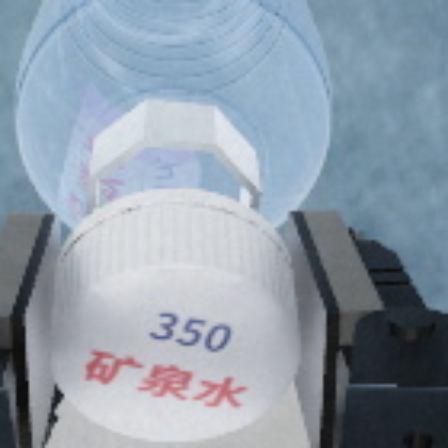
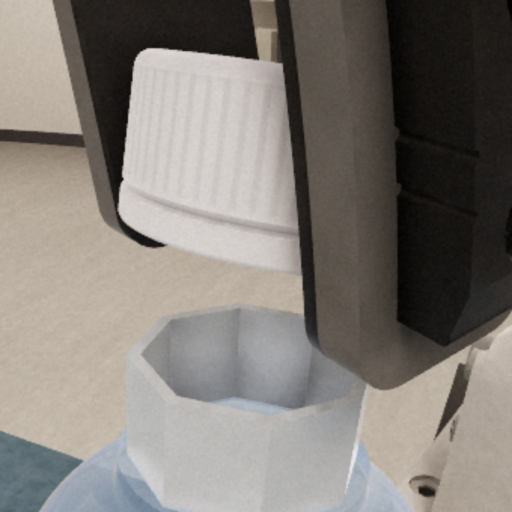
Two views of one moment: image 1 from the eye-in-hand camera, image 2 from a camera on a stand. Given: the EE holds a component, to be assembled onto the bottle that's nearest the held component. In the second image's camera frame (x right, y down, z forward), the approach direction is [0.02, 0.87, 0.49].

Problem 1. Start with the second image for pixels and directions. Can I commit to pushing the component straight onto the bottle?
Not yet. Swing the component's rear end 5° to the left and 5° toward the viewer, pivoting on its leading end. Shift the component 1.5 mm to the left and 1.8 mm toward the viewer. Then guide it straight on.
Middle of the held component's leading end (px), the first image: (173, 280)
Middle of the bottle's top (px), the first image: (171, 216)
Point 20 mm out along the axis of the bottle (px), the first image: (170, 292)
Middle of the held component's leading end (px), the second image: (277, 229)
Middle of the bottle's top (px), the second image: (253, 354)
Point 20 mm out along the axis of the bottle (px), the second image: (265, 174)
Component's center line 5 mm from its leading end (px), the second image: (284, 182)
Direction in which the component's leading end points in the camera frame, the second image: [-0.08, 0.90, 0.42]
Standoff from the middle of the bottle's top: 13.8 mm
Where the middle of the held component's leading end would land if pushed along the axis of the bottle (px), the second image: (267, 348)
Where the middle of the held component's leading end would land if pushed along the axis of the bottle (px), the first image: (174, 229)

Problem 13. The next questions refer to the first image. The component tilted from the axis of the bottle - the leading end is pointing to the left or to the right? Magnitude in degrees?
1° left

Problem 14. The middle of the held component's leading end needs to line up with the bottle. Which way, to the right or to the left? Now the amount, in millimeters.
0.5 mm left
